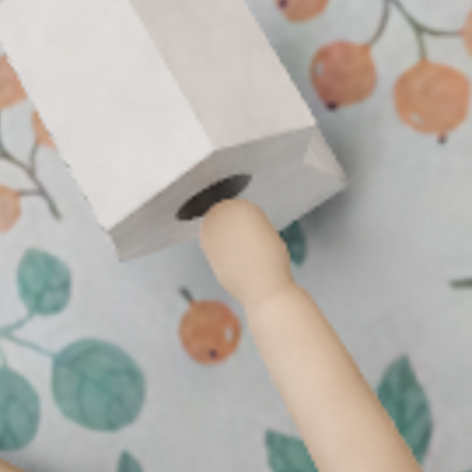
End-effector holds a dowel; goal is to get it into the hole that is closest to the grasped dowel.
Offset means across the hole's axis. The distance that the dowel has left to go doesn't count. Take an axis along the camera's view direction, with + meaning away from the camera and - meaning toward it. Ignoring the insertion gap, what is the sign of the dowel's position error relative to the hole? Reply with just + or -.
-
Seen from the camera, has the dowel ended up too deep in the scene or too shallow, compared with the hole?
Too shallow
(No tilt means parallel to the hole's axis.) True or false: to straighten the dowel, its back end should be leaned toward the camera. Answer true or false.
false
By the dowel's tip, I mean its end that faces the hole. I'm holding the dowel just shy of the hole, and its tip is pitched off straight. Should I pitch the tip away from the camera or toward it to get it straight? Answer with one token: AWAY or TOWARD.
TOWARD
